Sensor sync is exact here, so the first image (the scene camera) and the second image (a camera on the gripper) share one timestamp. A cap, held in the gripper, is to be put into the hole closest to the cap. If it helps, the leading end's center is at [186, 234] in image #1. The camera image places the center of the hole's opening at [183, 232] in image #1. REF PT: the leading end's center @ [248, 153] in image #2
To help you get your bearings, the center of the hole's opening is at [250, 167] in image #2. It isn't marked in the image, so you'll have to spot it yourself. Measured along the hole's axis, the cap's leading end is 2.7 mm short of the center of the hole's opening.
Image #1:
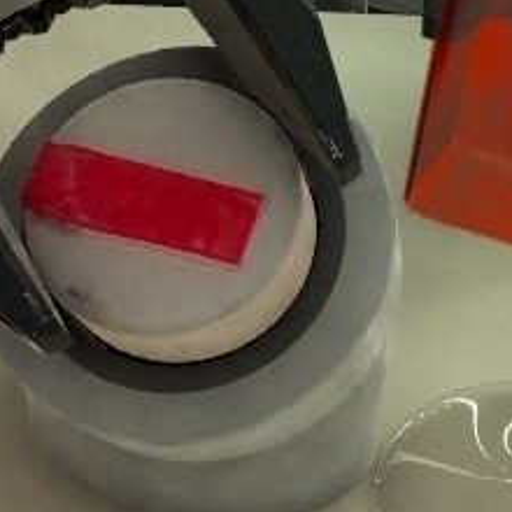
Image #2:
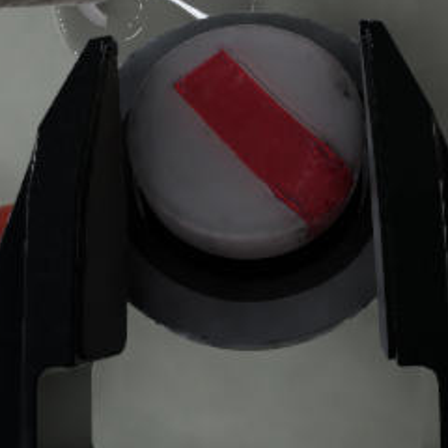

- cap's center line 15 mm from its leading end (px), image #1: [161, 198]
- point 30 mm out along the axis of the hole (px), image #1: [123, 153]
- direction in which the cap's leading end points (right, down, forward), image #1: [-0.01, 0.31, 0.95]
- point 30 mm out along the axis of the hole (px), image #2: [247, 110]
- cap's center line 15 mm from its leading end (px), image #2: [245, 124]
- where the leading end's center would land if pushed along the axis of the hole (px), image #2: [249, 157]
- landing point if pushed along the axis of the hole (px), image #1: [190, 240]

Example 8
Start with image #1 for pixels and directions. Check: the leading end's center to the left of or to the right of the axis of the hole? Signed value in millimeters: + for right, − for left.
1.3

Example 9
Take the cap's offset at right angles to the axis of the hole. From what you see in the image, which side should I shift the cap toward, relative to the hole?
The left

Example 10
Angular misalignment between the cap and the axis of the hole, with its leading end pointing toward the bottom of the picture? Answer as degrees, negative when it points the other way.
0

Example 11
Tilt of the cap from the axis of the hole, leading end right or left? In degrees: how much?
left, 1 degree

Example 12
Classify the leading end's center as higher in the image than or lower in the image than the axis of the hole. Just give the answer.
lower

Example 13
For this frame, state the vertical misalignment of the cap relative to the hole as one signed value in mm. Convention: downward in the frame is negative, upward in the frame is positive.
-1.4 mm

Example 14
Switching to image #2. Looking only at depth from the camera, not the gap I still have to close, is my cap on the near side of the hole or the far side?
It's on the far side.

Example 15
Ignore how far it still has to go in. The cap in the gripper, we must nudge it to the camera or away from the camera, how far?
To the camera, 1.9 mm.
